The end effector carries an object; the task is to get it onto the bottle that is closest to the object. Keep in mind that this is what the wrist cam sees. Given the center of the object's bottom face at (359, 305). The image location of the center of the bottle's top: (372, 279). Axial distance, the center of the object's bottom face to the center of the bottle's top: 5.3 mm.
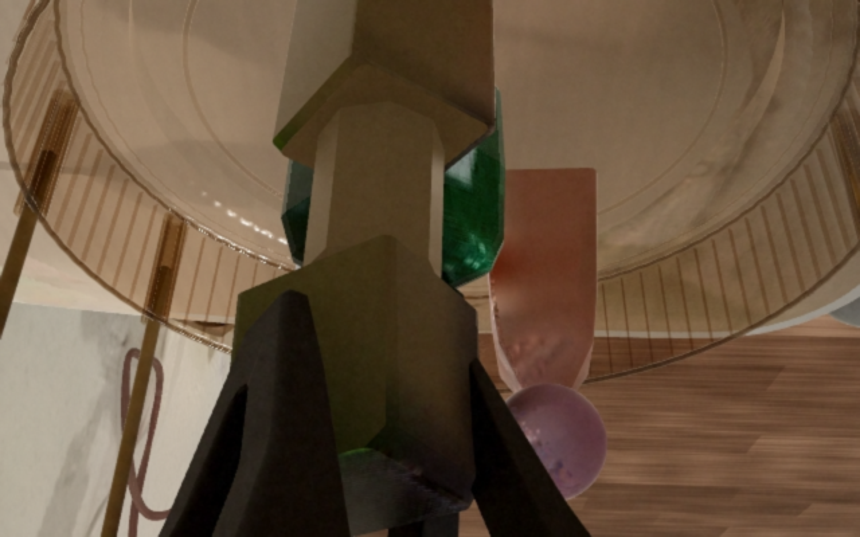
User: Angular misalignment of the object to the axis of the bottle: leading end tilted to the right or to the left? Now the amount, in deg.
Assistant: left, 2°
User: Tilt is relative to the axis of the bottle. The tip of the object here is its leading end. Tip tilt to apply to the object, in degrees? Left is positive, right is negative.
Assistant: -2°
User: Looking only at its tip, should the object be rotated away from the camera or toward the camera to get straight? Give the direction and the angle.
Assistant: Toward the camera, 4°
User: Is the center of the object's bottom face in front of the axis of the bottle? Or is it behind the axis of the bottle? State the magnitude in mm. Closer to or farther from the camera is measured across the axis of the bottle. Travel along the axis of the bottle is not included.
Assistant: 0.0 mm
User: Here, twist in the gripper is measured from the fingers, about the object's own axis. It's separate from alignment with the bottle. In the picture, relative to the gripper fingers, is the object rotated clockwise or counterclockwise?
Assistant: It's rotated clockwise.
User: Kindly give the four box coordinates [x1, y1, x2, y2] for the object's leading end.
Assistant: [232, 231, 481, 365]
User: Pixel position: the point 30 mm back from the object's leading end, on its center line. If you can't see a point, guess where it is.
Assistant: (351, 476)
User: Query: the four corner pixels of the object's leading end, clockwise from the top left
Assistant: (232, 295), (388, 231), (481, 314), (335, 365)
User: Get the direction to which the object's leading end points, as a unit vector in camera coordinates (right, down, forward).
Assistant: [-0.01, -0.81, 0.58]
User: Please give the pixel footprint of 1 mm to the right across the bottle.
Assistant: 5.9
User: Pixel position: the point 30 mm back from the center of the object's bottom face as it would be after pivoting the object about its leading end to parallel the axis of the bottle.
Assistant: (345, 481)
